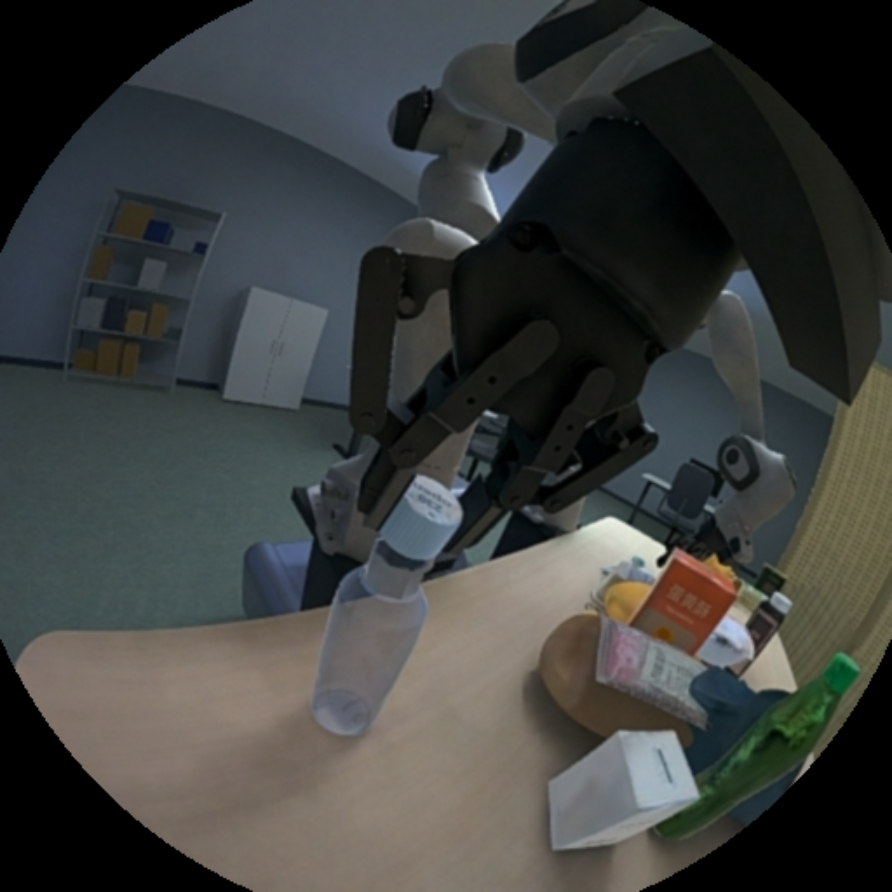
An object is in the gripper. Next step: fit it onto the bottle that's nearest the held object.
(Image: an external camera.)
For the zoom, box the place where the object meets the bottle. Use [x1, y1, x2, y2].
[330, 440, 510, 620]
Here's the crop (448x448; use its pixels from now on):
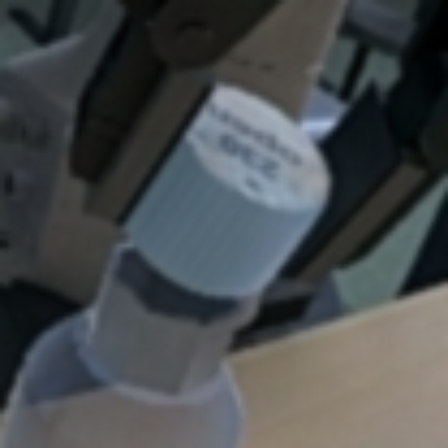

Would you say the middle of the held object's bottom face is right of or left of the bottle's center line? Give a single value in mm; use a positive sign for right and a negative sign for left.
0.0

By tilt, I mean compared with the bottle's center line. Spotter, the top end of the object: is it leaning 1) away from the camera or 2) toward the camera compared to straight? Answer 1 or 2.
2

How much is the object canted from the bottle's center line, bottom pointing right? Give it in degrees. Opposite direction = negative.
-12

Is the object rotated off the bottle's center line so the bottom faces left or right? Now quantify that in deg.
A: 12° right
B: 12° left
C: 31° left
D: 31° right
B

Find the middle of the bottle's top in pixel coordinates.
(177, 278)

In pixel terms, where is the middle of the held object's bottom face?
(196, 227)

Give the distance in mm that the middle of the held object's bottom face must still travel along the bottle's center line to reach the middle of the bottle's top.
12.7 mm

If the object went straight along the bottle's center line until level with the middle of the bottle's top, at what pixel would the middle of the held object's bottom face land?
(176, 280)
